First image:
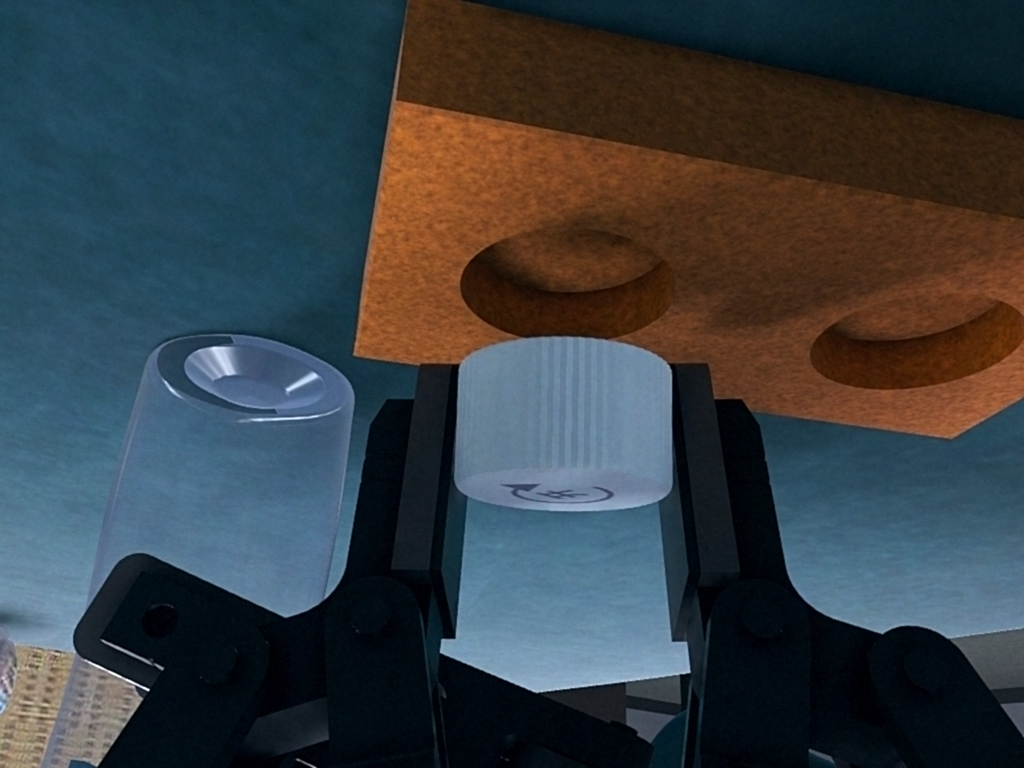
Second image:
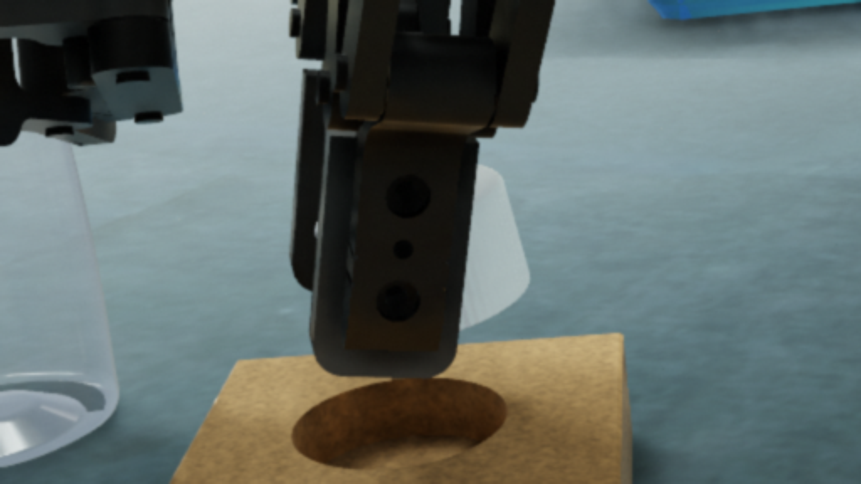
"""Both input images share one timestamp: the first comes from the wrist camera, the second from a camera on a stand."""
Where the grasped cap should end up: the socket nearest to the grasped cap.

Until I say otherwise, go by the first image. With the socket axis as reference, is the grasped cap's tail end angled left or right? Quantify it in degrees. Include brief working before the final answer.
Leading end at [564, 372]
10 mm back along its center line: [563, 436]
If it were straight, that would be at [563, 433]
The difference has a component of 0.1 px left
At about 6.84 px/mm, that's 0.1 / 6.84 = 0.0 mm
Its tail end leans asin(0.0 / 10) = 0° that way
Answer: 0°
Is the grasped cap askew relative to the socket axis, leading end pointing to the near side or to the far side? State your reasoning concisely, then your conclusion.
If it were straight, the grasped cap would be seen about 63° from end-on
It's seen about 72° from end-on
Its tail end leans 72 - 63 = 9° to the far side, so its leading end points to the near side
Answer: near side
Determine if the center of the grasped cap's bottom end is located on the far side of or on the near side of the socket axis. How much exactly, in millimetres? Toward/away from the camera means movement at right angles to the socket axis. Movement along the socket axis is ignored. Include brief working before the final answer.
The first image: leading end at [564, 372], socket at [567, 291]
The second image: leading end at [436, 301], socket at [399, 421]
Let g be the gap along the axis, d the offset away from the first image's camera, and s the offset to the right in the first image
s ≈ -0.3 mm
In the first image it looks 12.1 mm out along the axis: 0.85 g + 0.53 d = 12.1
In the second image it looks 8.7 mm across the axis (right is positive): -1.0 d + 0.09 s = 8.7
Solving: g = 19.7 mm, d = -8.7 mm
Answer: near side, 8.7 mm
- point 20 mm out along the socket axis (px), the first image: [566, 399]
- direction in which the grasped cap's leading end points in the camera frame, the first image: [0.04, -0.95, 0.30]
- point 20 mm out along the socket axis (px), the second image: [383, 309]
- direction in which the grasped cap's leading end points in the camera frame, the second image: [0.26, 0.91, 0.32]
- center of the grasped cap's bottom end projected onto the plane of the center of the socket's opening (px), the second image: [450, 411]
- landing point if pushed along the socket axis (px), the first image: [566, 262]
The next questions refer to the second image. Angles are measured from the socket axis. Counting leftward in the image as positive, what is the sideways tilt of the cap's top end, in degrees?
8°
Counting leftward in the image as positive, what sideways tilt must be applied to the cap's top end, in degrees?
-8°
